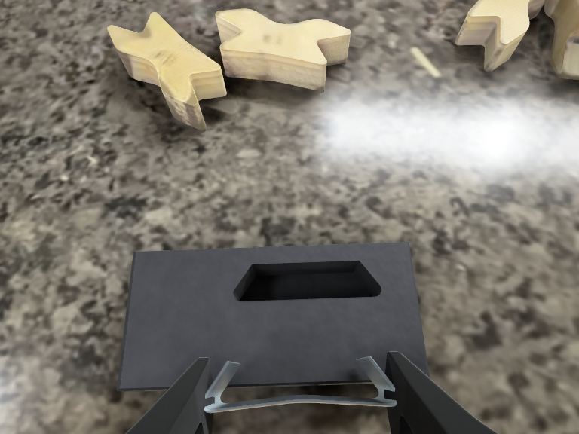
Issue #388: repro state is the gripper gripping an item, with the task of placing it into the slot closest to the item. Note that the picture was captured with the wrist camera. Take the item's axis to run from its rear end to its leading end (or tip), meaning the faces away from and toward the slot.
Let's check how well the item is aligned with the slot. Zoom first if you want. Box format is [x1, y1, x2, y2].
[140, 84, 490, 434]
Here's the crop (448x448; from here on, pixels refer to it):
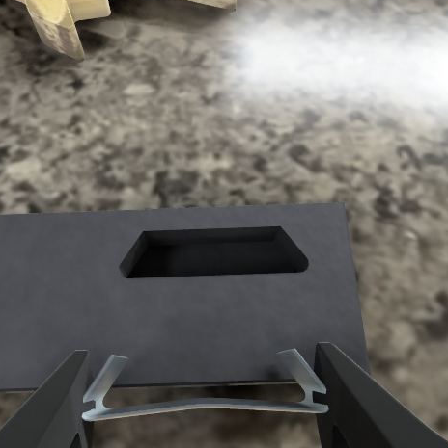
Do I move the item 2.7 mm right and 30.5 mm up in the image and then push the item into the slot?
No. Tilt the item's rear end 3° up in the image, pivoting on its leading end. Then make that move, and push it straight in.
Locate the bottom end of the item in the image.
(203, 381)
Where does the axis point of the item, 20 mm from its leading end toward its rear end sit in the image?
(204, 383)
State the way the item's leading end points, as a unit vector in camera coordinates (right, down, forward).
[0.01, 0.35, 0.94]
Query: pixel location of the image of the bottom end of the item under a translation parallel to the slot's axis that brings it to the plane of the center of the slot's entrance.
(203, 381)
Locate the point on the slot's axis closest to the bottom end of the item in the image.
(213, 248)
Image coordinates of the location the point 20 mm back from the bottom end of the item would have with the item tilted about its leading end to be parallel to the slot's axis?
(203, 377)
